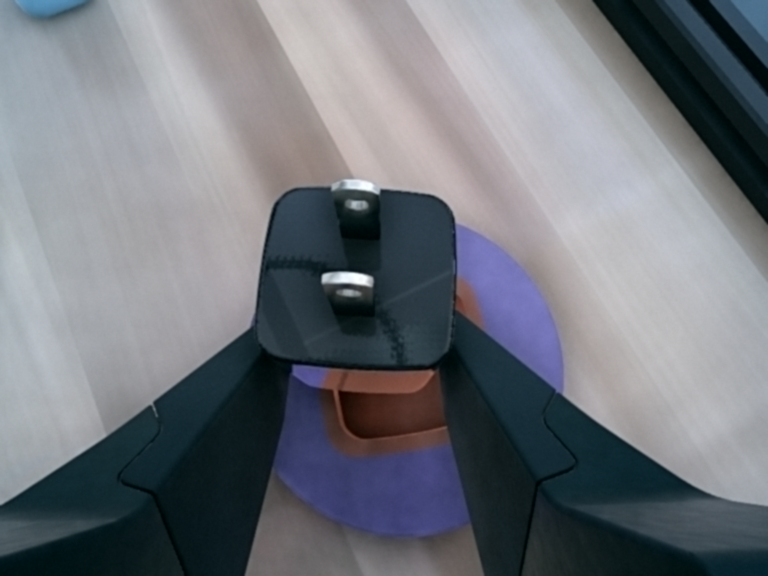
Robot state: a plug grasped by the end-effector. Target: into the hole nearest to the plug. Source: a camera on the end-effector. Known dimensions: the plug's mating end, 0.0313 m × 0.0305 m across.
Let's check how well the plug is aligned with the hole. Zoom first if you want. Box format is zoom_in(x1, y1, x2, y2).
zoom_in(150, 120, 510, 480)
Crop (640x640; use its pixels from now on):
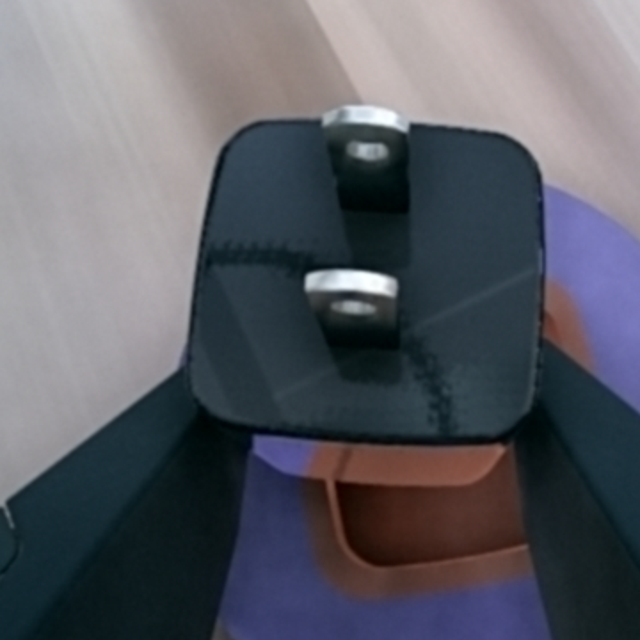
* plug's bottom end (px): [384, 365]
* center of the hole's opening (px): [450, 427]
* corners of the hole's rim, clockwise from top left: [305, 326], [552, 287], [605, 536], [339, 581]
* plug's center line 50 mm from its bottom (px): [361, 219]
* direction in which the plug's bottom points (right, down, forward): [0.00, 0.29, 0.96]

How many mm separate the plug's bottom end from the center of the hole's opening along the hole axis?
Hard to tell when looking along the axis: roughly 0 to 12 mm. A side view would settle it.
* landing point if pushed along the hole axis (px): [385, 372]
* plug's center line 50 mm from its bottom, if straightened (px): [363, 233]
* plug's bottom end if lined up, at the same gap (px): [452, 422]

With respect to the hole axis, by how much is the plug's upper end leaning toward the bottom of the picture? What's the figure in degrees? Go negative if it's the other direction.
-1

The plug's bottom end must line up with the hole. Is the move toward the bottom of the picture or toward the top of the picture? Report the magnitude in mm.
down, 7 mm

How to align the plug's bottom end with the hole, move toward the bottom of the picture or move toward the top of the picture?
down

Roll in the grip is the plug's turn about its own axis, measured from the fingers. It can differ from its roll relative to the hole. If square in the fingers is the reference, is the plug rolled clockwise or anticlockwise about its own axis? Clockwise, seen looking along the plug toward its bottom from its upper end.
clockwise

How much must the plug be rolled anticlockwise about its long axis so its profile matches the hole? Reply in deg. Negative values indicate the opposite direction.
13
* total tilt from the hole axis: 1°
